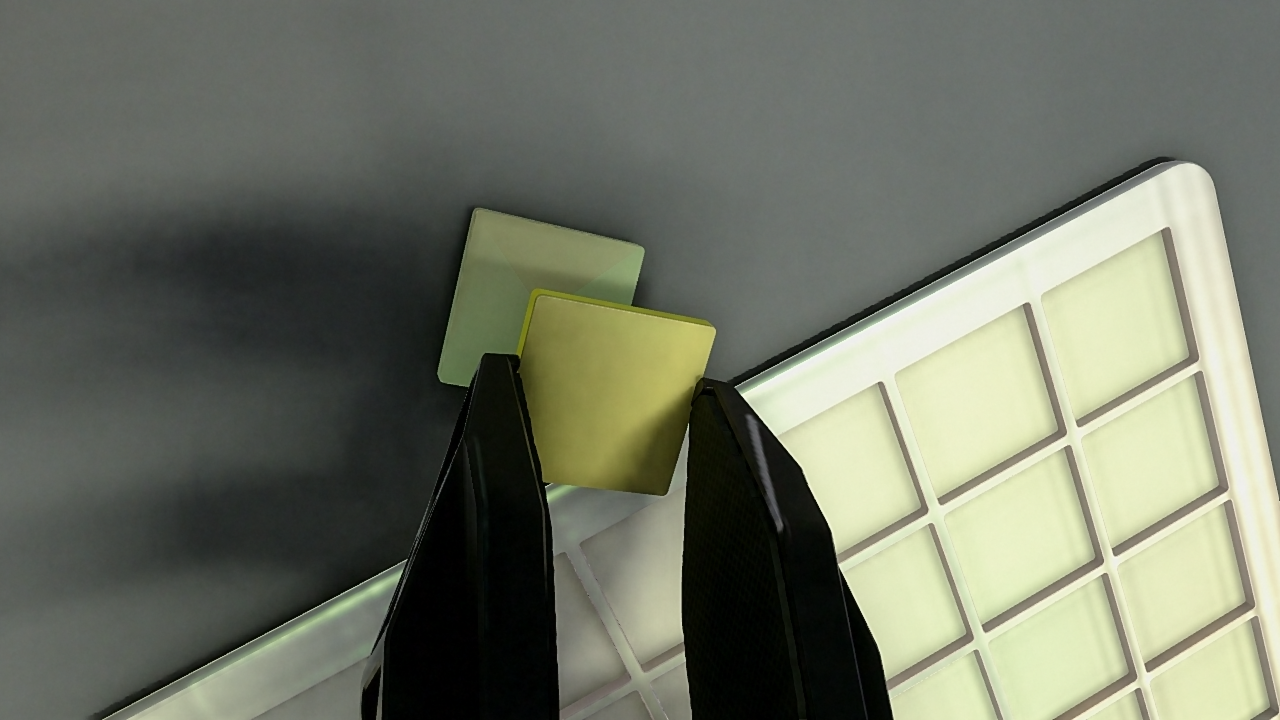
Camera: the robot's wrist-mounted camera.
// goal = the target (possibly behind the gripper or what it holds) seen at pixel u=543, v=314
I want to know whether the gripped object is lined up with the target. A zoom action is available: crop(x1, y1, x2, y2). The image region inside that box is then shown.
crop(380, 120, 820, 560)
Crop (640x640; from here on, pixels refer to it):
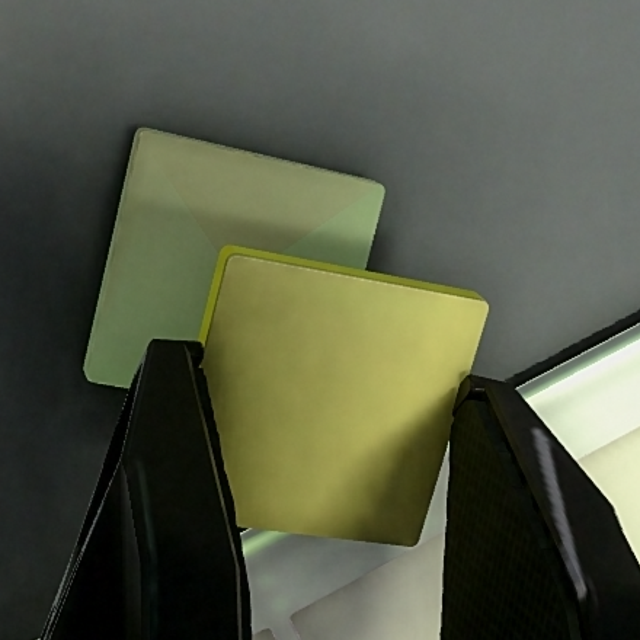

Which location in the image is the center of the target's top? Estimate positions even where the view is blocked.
[237, 282]

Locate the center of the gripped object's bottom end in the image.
[320, 397]

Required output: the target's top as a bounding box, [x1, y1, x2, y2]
[82, 127, 388, 423]

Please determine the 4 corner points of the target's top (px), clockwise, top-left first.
[139, 127], [388, 184], [327, 423], [82, 382]

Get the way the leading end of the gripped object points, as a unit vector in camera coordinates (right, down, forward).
[-0.30, -0.33, 0.89]

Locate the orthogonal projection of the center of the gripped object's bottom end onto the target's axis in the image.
[267, 315]

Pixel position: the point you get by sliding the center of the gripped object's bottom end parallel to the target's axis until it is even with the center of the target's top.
[285, 357]

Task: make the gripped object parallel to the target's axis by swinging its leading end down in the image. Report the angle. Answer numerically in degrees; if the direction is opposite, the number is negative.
+5

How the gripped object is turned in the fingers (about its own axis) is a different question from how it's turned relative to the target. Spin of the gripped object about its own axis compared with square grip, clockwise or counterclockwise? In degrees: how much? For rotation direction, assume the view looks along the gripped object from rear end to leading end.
0°

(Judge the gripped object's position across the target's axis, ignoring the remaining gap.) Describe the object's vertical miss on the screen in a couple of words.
Too far down

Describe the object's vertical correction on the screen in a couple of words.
Move it up
